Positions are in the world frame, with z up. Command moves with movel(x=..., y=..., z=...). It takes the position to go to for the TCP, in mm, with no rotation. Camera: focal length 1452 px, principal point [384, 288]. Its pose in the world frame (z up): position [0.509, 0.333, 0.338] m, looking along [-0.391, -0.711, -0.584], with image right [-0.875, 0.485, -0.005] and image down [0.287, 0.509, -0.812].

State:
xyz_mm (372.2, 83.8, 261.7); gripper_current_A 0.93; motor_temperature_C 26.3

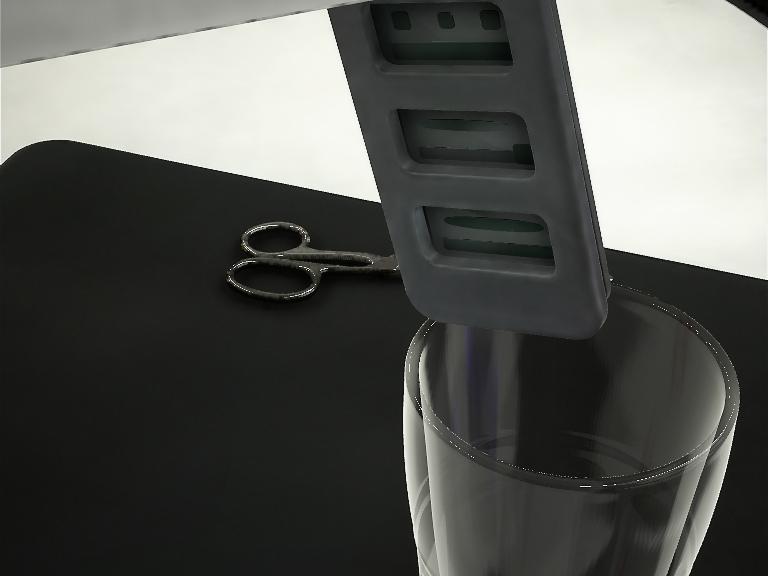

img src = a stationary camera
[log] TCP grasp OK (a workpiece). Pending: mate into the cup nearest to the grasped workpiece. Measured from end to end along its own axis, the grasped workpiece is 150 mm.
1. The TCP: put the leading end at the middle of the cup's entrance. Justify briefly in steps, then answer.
Now at (372.2, 83.8, 261.7)
Move by (-14.2, 6.1, -14.7)
x: 372.2 - 14.2 = 358.0
y: 83.8 + 6.1 = 89.9
z: 261.7 - 14.7 = 247.0
=> movel(x=358.0, y=89.9, z=247.0)
